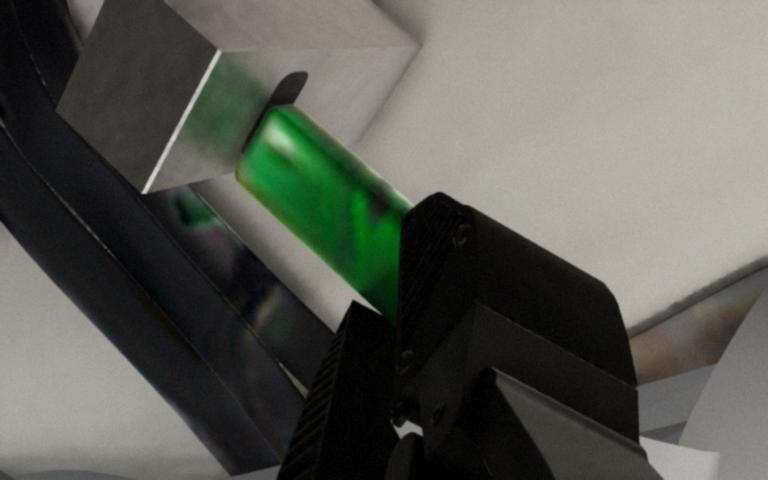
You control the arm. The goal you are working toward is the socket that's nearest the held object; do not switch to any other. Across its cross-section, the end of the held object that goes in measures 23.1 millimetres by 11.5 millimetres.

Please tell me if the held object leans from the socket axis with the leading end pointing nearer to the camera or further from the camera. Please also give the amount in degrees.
2 deg further

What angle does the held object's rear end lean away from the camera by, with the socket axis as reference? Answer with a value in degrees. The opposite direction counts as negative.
-2

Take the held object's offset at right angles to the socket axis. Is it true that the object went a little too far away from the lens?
Yes

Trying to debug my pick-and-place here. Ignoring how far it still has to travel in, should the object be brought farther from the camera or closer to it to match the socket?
Closer
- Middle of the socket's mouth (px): (274, 113)
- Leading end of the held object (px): (259, 137)
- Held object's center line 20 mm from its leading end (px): (319, 191)
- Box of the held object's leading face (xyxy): [231, 100, 287, 173]
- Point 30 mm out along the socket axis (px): (368, 196)
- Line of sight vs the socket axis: 67 deg
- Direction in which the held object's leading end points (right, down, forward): [-0.72, -0.65, 0.25]

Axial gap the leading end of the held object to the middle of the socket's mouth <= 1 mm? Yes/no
Yes
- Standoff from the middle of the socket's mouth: 0 mm
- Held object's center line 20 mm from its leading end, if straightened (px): (320, 192)
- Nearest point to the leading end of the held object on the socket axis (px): (276, 114)
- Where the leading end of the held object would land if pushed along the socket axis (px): (257, 136)
